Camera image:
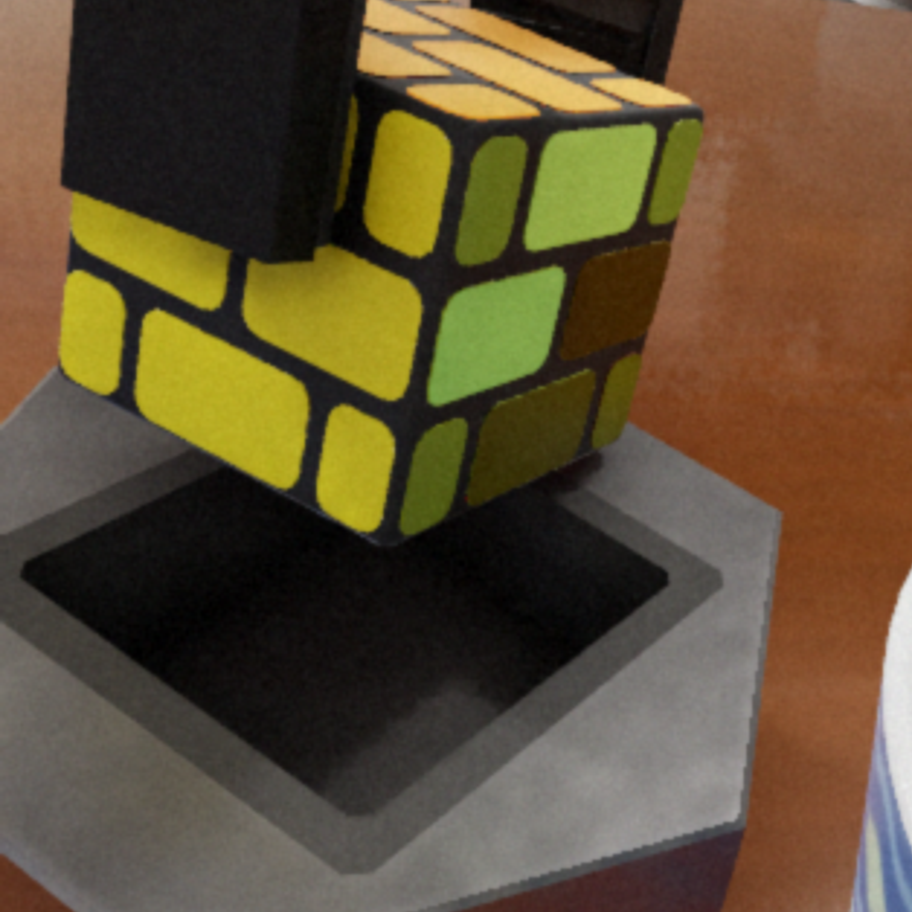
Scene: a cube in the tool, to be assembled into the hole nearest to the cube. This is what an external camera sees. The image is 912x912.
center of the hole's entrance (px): (370, 574)
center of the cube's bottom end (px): (363, 413)
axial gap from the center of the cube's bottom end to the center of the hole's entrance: 7 mm
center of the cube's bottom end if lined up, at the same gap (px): (371, 533)
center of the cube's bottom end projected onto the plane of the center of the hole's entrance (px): (362, 452)
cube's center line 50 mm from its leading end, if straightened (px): (374, 75)
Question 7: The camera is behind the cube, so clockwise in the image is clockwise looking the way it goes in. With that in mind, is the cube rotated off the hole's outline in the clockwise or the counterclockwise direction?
It's rotated off in the counterclockwise direction.
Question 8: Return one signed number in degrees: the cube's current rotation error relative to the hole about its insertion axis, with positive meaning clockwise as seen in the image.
-5
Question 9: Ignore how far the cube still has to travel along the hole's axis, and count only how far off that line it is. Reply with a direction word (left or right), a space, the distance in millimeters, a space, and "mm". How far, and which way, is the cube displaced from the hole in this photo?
left 2 mm
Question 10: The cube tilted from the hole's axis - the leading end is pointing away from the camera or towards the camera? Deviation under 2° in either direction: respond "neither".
towards
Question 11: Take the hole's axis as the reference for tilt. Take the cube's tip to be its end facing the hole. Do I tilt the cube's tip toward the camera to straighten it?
No.
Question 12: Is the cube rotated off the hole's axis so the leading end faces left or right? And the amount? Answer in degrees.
left, 7°
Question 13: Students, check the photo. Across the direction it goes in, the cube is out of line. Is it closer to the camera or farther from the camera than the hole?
Farther
